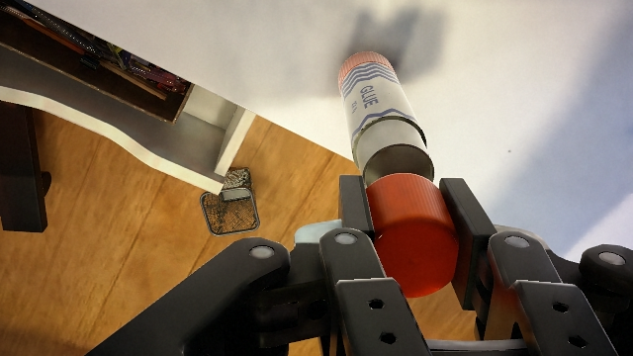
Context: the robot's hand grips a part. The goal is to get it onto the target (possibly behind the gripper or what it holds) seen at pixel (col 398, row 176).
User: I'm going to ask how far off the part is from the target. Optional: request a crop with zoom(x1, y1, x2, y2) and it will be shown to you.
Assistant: zoom(310, 70, 520, 280)
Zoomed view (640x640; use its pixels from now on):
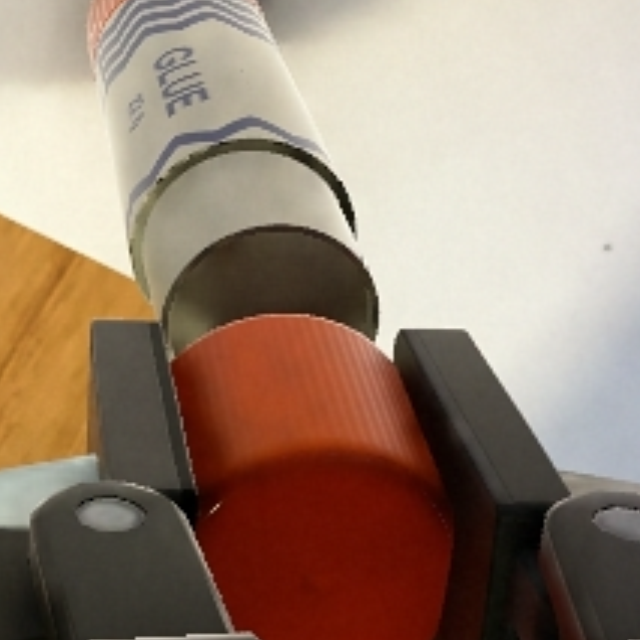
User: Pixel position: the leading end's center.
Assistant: [274, 433]
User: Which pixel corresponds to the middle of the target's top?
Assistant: [269, 324]
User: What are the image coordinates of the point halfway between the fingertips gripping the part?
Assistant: [271, 420]
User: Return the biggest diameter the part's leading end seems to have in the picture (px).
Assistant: 275
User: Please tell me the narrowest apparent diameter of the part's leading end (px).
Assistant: 230
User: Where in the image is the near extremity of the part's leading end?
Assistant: [237, 319]
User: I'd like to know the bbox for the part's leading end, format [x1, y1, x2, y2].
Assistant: [137, 312, 411, 545]
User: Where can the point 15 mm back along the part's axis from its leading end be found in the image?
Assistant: [297, 520]
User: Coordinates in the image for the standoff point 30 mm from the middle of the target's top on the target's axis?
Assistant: [322, 483]
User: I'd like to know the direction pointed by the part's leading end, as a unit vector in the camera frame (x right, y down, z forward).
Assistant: [-0.01, -0.47, 0.88]
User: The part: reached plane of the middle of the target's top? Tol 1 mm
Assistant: no
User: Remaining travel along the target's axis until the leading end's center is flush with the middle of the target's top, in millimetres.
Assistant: 16 mm
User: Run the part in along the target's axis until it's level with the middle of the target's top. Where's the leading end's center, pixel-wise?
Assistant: [249, 352]
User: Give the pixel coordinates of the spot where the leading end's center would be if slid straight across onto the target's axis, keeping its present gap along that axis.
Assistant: [296, 404]
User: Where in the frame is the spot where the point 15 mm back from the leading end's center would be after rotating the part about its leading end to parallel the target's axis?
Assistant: [300, 522]
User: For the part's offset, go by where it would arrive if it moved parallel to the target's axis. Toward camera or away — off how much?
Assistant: 3 mm away from the camera.
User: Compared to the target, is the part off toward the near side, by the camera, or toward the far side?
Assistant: Toward the far side, 3 mm.
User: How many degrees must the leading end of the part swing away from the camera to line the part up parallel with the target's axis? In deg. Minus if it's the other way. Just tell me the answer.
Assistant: -1
